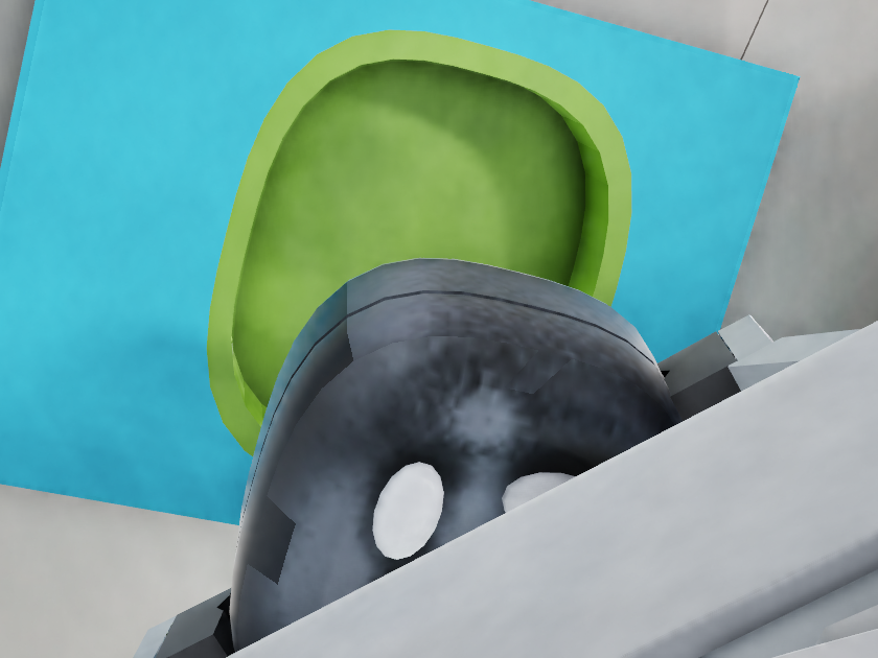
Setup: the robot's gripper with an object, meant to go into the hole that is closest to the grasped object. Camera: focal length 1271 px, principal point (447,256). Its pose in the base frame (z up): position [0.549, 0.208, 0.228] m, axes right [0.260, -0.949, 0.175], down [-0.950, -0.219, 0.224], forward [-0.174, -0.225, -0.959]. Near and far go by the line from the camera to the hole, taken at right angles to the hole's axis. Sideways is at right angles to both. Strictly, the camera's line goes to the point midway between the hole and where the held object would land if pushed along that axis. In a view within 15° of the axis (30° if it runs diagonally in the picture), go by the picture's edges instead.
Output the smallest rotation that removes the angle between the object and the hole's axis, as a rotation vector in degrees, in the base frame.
[3, 10, 0]
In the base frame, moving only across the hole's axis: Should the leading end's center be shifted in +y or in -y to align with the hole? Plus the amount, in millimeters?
4.4 mm +y
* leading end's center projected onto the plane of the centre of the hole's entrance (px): (415,403)
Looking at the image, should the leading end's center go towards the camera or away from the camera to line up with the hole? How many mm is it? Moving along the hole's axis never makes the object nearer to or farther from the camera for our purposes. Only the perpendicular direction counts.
18.3 mm towards
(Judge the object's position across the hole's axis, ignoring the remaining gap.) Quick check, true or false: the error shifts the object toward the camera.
False
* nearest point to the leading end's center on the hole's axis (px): (455,329)
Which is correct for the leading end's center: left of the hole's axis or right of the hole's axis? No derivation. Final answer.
left
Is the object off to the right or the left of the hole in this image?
The left
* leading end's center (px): (446,471)
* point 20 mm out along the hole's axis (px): (444,312)
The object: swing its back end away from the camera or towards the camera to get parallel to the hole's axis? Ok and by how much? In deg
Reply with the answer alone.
5° towards
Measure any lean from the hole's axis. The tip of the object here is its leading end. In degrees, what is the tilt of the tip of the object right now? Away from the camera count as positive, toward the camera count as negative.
-5°
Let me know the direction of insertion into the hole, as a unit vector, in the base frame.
[0.00, 0.00, -1.00]
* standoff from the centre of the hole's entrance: 29.0 mm
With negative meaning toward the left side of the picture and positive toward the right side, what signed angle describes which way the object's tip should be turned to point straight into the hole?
-9°
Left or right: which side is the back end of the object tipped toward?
Left
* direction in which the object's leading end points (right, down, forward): [-0.08, -0.37, 0.93]
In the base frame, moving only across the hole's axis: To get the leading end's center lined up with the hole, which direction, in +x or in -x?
+x
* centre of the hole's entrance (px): (423,279)
